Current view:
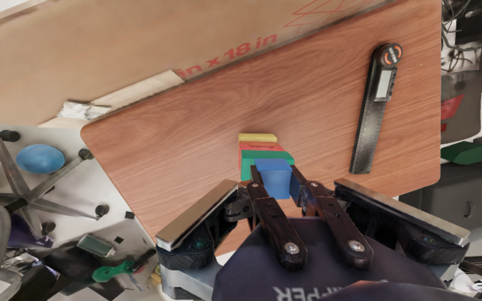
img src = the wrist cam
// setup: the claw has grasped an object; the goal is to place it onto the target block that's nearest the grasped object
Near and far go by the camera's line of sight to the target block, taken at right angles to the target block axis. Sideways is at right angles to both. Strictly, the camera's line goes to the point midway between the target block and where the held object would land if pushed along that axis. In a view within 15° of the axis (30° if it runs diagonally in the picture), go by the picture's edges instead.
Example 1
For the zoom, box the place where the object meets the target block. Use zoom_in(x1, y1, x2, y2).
zoom_in(200, 110, 310, 220)
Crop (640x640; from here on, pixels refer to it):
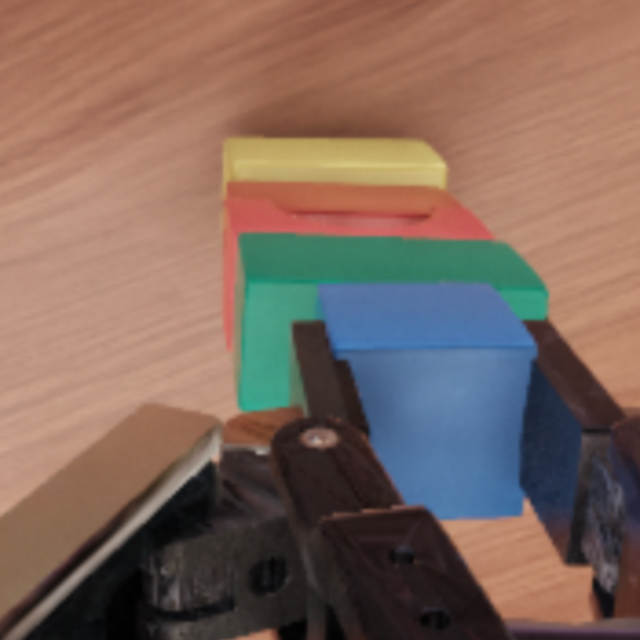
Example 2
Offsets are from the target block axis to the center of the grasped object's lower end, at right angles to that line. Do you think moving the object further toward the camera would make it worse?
Yes
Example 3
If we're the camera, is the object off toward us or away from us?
toward us
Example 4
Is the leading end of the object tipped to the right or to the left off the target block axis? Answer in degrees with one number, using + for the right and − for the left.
1.0
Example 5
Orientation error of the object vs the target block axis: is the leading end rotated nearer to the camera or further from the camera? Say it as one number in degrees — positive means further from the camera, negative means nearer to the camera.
2.1
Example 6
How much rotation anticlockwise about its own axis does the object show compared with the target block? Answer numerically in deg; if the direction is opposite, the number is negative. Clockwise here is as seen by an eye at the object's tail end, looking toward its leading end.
2.7
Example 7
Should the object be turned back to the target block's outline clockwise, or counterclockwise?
clockwise
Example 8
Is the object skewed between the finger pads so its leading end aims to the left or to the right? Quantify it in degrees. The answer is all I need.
right, 0.1°
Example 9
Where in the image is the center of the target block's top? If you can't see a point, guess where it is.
[393, 351]
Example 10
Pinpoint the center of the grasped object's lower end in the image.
[399, 359]
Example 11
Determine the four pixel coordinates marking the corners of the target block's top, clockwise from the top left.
[244, 278], [553, 286], [532, 420], [236, 415]
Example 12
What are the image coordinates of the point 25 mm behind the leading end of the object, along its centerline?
[428, 425]
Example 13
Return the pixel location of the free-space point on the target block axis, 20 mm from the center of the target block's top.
[415, 399]
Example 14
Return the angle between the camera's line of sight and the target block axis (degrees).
27.5°
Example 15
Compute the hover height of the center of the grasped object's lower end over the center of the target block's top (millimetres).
19.0 mm
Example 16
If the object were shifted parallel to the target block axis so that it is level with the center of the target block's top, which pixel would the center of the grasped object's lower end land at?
[379, 316]
